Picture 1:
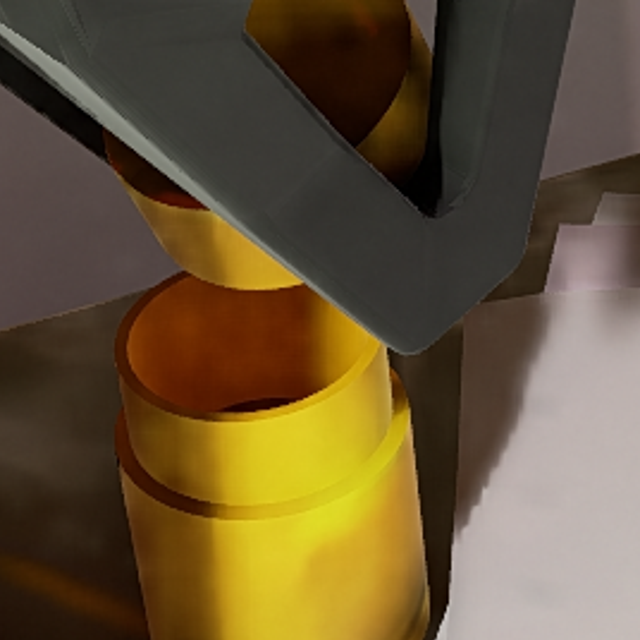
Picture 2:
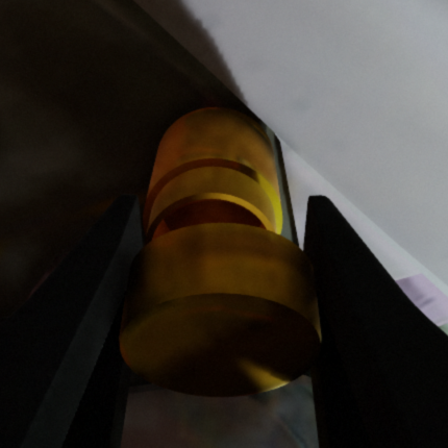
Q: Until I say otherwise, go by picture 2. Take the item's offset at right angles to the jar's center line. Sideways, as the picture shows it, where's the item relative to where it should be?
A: Too far right
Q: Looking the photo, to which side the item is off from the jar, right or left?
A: Right
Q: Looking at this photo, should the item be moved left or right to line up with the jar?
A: It should be moved left.
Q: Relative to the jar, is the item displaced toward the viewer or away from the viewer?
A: Toward the viewer
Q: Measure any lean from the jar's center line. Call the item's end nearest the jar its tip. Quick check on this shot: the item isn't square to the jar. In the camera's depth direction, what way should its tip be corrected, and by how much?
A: Away from the camera, 19.5°
